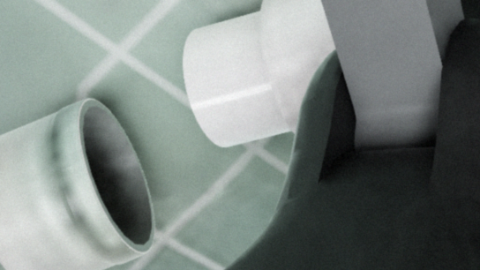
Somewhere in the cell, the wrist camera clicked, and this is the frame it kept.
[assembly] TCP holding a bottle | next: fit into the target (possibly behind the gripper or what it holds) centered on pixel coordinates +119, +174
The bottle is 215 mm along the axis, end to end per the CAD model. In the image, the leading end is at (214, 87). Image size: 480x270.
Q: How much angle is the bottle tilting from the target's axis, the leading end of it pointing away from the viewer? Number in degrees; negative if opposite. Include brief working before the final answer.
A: If it were straight, the bottle would be seen about 82° from end-on
It's seen about 66° from end-on
Its tail end leans 82 - 66 = 16° toward the viewer, so its leading end points away from the viewer
Answer: 16
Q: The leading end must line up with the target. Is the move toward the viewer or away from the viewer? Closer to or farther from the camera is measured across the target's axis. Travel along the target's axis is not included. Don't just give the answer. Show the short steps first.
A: Leading end at (214, 87), target at (119, 174)
Gap along the axis ≈ 25.6 mm
Pushed straight in, it lands at (112, 127)
Its miss has a component of 10.8 px away from the viewer
Scale that way ≈ 1.32 px/mm
Offset = 10.8 / 1.32 = 8.2 mm
Answer: toward
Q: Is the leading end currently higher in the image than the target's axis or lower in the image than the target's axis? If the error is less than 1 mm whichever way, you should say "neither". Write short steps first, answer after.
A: Leading end at (214, 87), target at (119, 174)
Gap along the axis ≈ 25.6 mm
Pushed straight in, it lands at (112, 127)
Its miss has a component of 45.7 px toward the top of the picture
Scale that way ≈ 4.25 px/mm
Offset = 45.7 / 4.25 = 10.8 mm
Answer: higher
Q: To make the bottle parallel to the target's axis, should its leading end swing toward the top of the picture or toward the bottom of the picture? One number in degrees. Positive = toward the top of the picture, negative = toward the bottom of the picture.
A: -7
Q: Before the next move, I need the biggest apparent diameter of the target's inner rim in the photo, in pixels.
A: 149 px
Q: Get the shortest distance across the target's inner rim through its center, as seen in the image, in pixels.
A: 47 px
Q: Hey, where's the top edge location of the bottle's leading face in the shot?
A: (198, 28)
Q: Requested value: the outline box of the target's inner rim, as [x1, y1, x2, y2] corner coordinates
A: [83, 106, 151, 245]
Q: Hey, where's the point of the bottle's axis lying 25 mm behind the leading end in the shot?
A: (309, 61)
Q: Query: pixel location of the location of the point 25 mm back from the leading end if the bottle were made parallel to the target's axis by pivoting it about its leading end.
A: (309, 49)
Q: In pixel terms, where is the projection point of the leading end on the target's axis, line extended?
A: (226, 130)
